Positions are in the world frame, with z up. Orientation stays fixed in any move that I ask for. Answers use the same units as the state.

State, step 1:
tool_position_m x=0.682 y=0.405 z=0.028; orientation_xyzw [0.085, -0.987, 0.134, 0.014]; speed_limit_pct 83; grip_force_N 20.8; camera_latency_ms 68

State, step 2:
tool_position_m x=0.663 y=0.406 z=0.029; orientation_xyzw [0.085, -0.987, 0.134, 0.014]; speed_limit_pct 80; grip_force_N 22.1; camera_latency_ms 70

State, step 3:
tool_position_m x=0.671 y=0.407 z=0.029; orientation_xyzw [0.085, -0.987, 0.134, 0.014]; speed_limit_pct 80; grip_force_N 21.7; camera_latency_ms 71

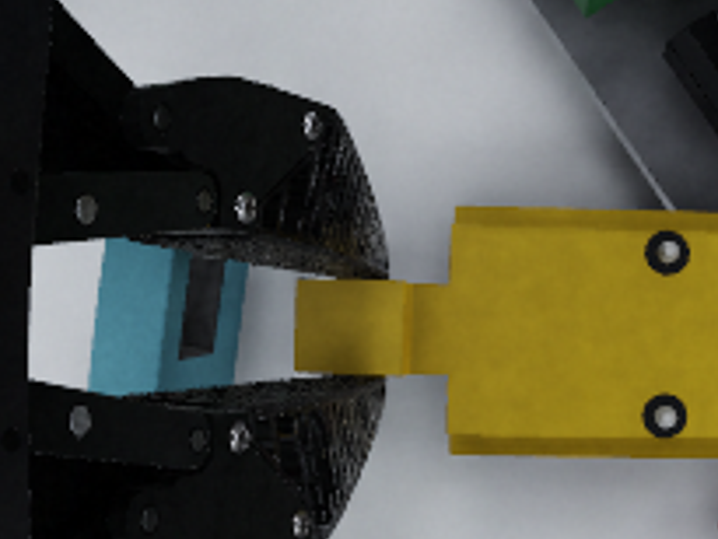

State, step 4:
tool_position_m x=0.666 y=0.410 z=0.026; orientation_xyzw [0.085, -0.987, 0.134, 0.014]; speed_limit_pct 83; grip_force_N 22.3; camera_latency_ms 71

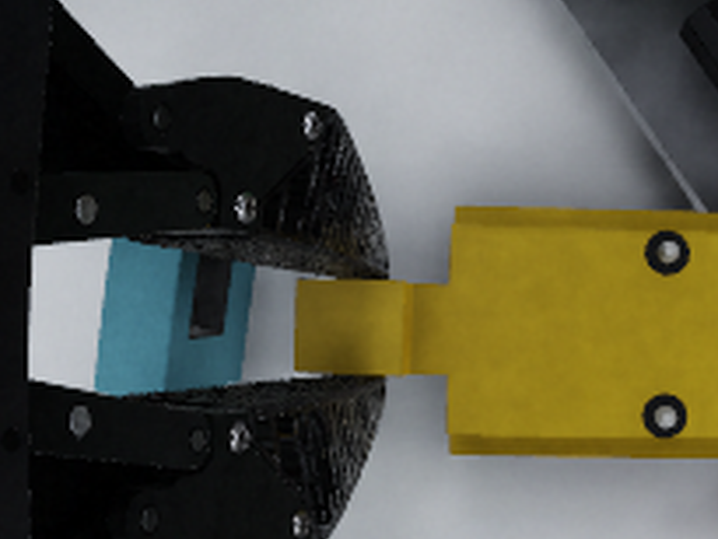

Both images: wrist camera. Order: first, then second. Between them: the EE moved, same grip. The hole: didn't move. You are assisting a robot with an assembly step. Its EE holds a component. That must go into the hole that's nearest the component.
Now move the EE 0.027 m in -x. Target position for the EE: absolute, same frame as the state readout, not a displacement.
x=0.639 y=0.410 z=0.026
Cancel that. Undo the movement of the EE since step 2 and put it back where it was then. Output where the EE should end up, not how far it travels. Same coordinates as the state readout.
x=0.663 y=0.406 z=0.029
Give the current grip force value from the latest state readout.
22.3 N
